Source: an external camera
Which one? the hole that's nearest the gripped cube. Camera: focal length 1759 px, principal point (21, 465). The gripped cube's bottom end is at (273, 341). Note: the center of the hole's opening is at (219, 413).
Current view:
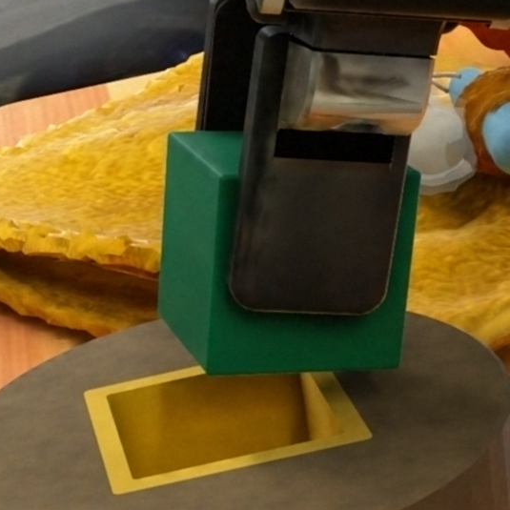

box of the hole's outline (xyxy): [105, 352, 345, 480]
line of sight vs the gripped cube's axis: 72°
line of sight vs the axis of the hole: 65°
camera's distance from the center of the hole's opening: 27.2 cm
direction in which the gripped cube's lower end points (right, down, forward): [-0.02, 0.92, 0.39]
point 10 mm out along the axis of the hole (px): (209, 354)
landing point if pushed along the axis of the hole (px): (282, 399)

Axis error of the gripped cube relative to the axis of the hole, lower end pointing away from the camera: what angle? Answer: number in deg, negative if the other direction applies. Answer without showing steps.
-4

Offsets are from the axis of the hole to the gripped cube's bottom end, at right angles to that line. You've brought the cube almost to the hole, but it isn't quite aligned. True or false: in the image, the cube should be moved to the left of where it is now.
True

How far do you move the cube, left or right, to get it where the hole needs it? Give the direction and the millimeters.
10 mm left

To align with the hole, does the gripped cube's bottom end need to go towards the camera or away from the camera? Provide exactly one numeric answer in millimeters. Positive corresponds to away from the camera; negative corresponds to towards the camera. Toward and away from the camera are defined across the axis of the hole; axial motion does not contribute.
-1

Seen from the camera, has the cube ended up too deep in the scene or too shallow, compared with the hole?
Too deep

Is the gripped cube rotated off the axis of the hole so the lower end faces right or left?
left

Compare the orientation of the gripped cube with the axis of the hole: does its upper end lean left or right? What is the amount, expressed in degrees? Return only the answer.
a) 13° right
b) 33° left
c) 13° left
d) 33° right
a

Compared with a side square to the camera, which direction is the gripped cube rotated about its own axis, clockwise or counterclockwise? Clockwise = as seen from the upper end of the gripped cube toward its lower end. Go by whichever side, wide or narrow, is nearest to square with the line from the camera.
counterclockwise

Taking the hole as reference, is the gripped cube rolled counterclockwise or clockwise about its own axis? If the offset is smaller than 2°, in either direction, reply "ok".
counterclockwise

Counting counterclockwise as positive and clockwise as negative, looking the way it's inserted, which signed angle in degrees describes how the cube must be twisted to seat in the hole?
-6°
